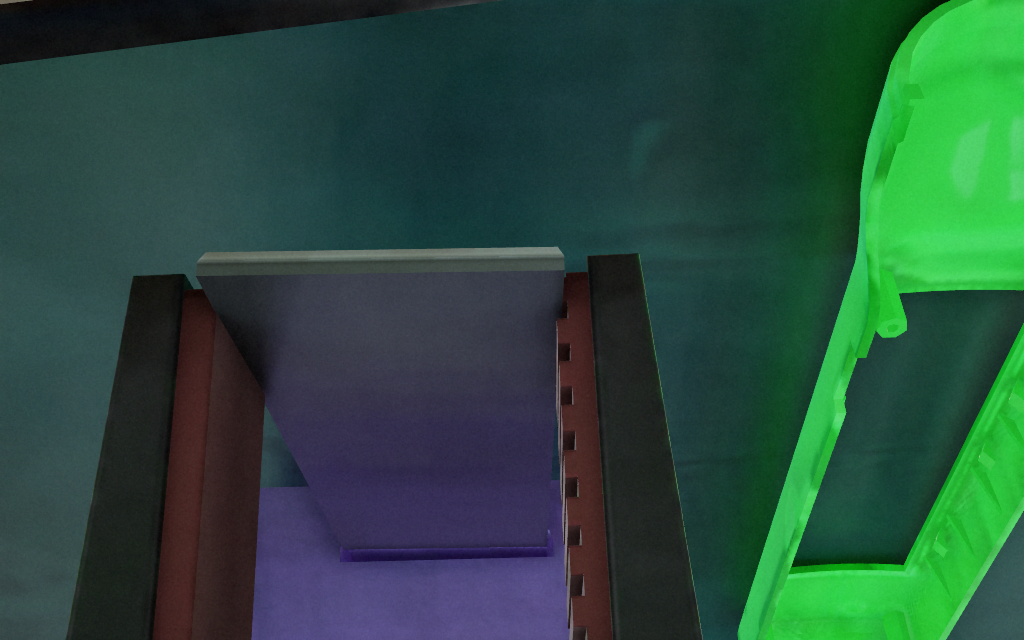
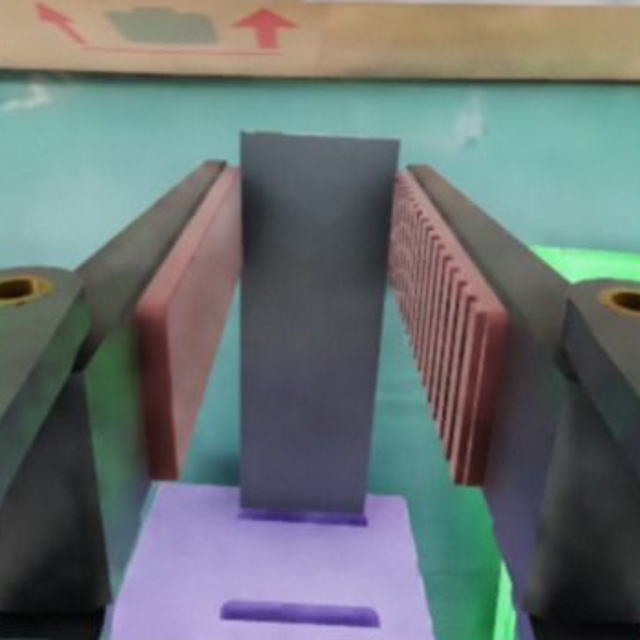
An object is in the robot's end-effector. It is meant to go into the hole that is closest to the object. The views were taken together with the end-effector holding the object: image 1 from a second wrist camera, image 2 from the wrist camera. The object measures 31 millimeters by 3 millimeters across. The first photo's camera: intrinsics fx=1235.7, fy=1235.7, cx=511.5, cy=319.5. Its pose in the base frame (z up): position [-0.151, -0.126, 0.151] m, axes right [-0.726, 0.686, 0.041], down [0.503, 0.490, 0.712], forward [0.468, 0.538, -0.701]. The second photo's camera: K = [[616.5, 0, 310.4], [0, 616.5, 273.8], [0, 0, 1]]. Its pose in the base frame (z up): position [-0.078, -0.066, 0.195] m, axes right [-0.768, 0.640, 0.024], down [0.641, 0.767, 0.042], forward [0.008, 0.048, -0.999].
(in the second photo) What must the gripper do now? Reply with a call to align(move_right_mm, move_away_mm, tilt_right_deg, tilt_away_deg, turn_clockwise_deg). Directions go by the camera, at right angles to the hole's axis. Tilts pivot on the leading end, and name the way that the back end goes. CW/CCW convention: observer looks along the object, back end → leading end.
align(0.2, 0.2, 1, 4, -1)
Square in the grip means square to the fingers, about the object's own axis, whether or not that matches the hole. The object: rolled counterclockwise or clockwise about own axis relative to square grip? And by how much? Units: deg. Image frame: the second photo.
1° clockwise
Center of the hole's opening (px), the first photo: (447, 543)
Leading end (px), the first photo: (445, 538)
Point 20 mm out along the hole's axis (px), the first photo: (442, 498)
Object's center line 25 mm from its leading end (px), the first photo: (434, 491)
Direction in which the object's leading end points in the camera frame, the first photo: [0.01, 0.42, 0.91]
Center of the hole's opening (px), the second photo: (302, 516)
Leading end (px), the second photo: (302, 506)
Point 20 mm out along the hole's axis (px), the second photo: (307, 448)
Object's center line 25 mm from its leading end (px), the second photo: (306, 424)
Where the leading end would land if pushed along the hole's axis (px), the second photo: (301, 516)
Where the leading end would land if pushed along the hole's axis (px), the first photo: (445, 545)
